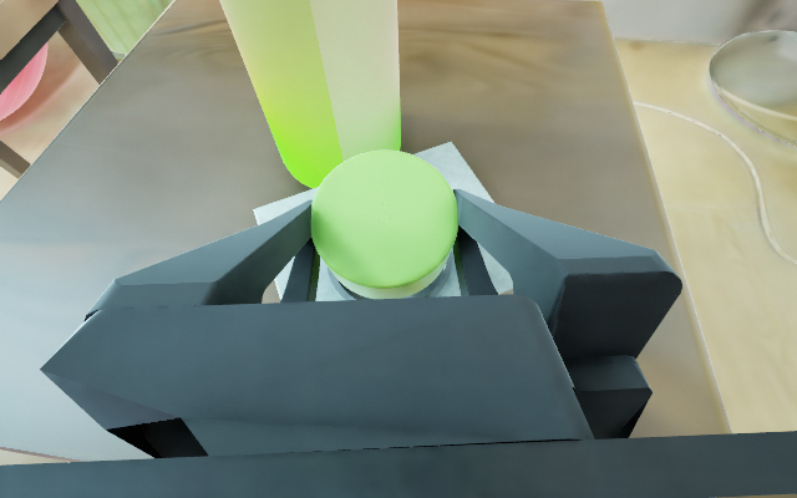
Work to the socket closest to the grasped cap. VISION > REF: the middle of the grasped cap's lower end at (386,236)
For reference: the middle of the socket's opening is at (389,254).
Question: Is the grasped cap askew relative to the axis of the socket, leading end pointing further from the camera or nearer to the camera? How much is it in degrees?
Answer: 11° further

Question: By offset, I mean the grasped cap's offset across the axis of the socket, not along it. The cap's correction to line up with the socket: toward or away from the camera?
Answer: Away

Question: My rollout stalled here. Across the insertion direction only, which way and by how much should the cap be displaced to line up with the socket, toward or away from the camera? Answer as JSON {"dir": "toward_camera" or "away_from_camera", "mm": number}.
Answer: {"dir": "away_from_camera", "mm": 4.6}
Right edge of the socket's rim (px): (445,249)
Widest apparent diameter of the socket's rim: 114 px
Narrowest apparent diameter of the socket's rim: 100 px
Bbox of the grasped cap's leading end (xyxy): [322, 180, 450, 300]
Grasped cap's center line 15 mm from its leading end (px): (384,221)
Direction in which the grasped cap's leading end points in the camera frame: [0.01, 0.31, 0.95]
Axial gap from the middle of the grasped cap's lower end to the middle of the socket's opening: 22.4 mm
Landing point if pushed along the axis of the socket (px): (389,264)
